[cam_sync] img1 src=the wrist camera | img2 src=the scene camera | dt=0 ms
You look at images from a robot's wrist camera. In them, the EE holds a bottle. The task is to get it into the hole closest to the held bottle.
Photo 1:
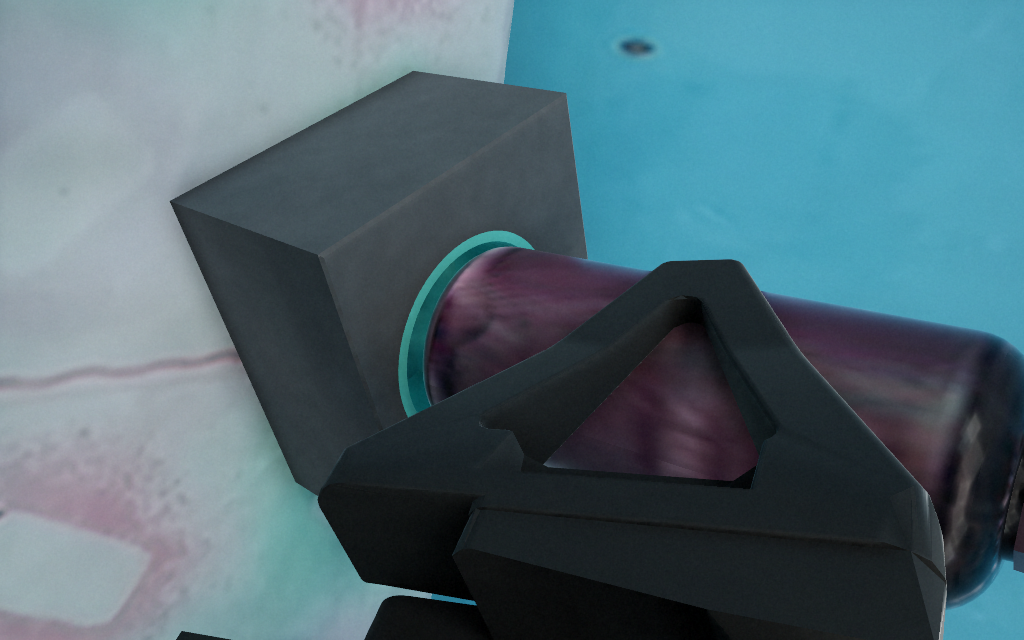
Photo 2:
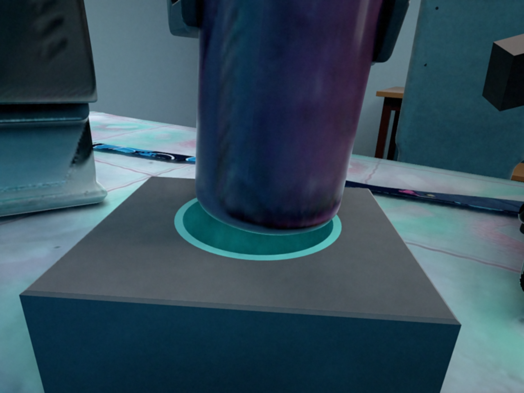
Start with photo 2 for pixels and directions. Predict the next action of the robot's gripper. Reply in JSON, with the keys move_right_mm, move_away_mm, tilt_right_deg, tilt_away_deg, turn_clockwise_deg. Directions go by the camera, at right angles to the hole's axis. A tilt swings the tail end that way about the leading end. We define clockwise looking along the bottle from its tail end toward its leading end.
{"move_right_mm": -2.3, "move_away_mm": -2.2, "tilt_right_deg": -4, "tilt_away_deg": 3, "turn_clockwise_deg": 0}
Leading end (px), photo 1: (483, 341)
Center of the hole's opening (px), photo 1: (480, 339)
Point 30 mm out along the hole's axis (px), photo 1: (587, 380)
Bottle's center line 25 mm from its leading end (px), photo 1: (576, 366)
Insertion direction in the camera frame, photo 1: [-0.76, -0.27, 0.59]
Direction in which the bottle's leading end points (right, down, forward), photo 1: [-0.78, -0.19, 0.59]
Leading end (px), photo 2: (266, 203)
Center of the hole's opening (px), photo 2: (258, 216)
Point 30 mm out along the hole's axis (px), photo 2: (262, 118)
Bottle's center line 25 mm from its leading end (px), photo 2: (276, 124)
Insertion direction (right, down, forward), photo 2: [-0.04, 0.93, 0.37]
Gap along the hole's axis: 3.4 mm
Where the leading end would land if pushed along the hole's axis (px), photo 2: (265, 213)
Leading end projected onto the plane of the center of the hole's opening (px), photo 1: (472, 337)

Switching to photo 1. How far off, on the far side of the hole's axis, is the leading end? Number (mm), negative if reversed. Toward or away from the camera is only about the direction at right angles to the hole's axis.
-3.1
